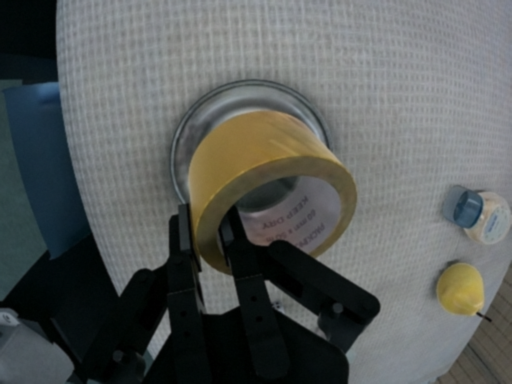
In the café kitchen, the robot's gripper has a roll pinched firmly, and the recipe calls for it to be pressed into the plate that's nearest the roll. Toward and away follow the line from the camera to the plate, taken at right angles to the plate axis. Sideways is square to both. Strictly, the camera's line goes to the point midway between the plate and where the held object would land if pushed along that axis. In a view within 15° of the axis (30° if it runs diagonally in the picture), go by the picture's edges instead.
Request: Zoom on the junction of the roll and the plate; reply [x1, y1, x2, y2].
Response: [120, 20, 380, 280]
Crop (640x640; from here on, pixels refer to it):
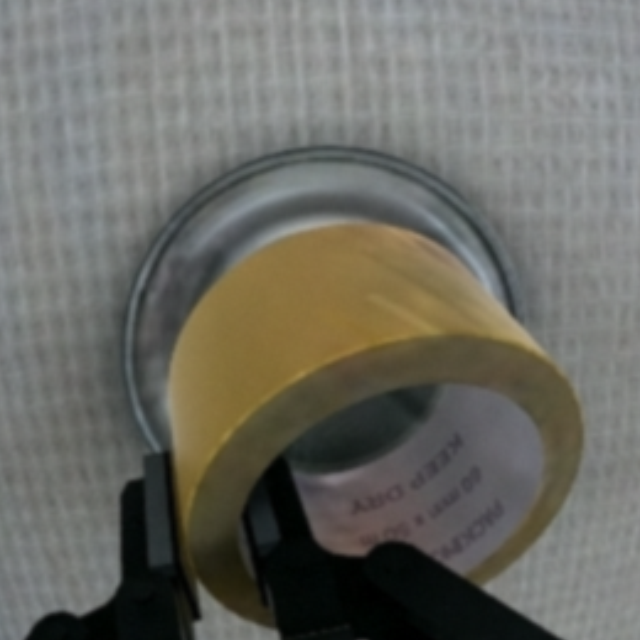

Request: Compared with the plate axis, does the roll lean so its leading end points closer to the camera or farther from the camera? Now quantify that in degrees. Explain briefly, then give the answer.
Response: If it were straight, the roll would be seen about 18° from end-on
It's seen about 39° from end-on
Its rear end leans 39 - 18 = 21° farther from the camera, so its leading end points closer to the camera
So: closer, 21°

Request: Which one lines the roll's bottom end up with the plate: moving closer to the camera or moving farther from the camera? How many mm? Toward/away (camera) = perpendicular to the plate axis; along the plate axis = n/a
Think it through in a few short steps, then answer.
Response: Leading end at (338, 381), plate at (331, 359)
Gap along the axis ≈ 28.5 mm
Pushed straight in, it lands at (327, 356)
Its miss has a component of 3.5 px closer to the camera
Scale that way ≈ 2.91 px/mm
Offset = 3.5 / 2.91 = 1.2 mm
So: farther, 1.2 mm
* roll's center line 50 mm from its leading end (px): (393, 505)
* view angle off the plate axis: 16°
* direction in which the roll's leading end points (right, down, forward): [-0.26, -0.62, 0.74]
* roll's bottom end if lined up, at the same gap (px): (342, 383)
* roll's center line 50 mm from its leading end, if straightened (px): (366, 446)
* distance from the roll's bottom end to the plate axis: 1.4 mm
